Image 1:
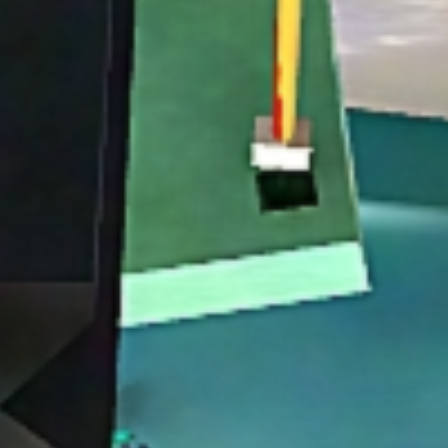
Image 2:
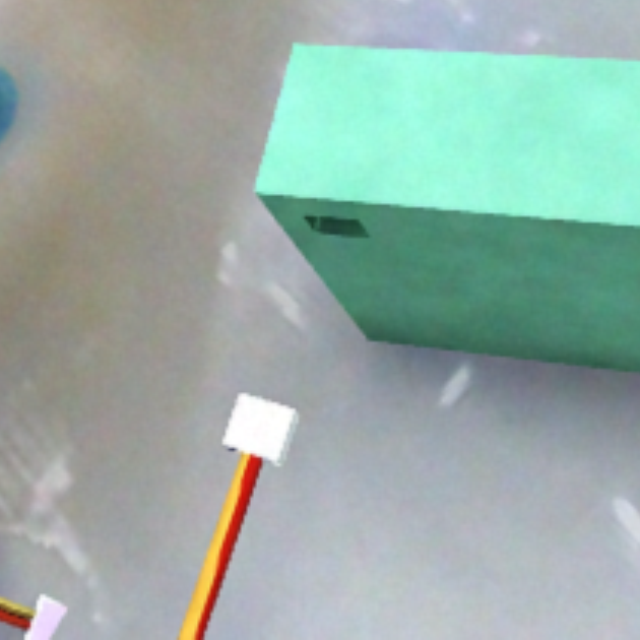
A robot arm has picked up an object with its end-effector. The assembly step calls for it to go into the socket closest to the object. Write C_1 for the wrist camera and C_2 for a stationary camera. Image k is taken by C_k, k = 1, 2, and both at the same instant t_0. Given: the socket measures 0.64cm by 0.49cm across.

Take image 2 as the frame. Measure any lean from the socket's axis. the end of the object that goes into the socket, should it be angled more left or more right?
left

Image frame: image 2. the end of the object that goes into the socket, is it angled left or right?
right

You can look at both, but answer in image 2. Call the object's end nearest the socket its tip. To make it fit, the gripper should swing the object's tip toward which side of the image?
Left

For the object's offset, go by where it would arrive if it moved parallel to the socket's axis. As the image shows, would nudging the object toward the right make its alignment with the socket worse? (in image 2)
No

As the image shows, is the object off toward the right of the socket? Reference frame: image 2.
No

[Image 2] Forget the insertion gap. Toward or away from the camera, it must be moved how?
Away from the camera
